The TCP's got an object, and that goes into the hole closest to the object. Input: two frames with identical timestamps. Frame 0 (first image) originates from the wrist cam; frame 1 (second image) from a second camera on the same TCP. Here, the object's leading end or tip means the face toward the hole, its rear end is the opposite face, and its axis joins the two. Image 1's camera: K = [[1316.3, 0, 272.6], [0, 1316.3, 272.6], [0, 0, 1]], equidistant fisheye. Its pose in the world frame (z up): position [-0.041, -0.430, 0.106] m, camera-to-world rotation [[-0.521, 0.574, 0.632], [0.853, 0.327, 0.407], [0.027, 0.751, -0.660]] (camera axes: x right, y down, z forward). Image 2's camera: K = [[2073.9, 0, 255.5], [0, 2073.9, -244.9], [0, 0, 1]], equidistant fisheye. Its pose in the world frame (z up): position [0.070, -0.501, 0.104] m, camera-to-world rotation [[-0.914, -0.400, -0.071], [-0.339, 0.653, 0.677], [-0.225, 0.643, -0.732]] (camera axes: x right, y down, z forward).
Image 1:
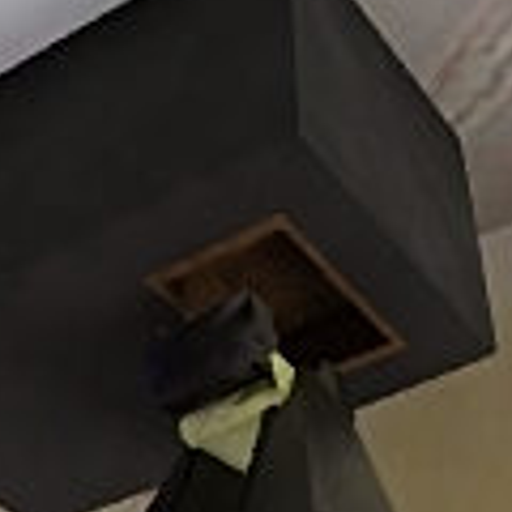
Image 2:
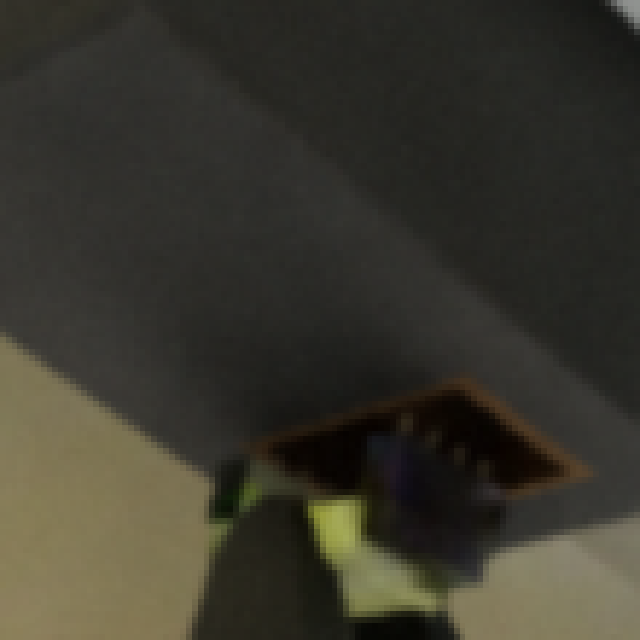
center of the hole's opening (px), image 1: (280,314)
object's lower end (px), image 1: (246,346)
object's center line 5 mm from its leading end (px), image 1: (254,393)
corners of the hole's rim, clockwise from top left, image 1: (162,284), (281,228), (391,342), (280,388)
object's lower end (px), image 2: (367,453)
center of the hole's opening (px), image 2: (414,461)
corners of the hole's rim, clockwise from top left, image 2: (262,448), (458,388), (570,473), (374,526)
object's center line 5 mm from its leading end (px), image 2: (352,522)
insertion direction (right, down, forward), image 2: [0.22, -0.64, 0.73]
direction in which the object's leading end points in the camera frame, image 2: [0.21, -0.74, 0.64]
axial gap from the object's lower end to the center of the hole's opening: 1.4 mm
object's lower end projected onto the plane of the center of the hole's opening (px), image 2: (371,435)
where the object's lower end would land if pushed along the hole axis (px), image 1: (245,333)

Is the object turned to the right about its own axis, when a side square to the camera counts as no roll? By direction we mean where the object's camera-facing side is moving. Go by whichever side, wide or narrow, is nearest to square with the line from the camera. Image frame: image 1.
no

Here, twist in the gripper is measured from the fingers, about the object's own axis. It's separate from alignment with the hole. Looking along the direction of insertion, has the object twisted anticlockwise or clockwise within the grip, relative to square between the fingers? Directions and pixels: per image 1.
clockwise

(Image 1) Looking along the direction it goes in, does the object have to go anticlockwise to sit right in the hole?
Yes

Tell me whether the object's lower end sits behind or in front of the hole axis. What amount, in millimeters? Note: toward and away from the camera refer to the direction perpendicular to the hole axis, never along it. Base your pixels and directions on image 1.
2.5 mm behind

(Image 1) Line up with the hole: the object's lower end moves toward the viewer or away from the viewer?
toward

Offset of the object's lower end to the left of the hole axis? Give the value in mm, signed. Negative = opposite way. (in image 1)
3.0

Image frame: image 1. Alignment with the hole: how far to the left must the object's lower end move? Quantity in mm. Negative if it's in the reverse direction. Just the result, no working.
-3.0

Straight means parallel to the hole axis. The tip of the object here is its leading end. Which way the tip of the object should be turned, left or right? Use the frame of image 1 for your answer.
It should be turned to the right.

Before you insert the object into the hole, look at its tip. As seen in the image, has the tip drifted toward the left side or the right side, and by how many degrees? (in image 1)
The left side, 8 degrees
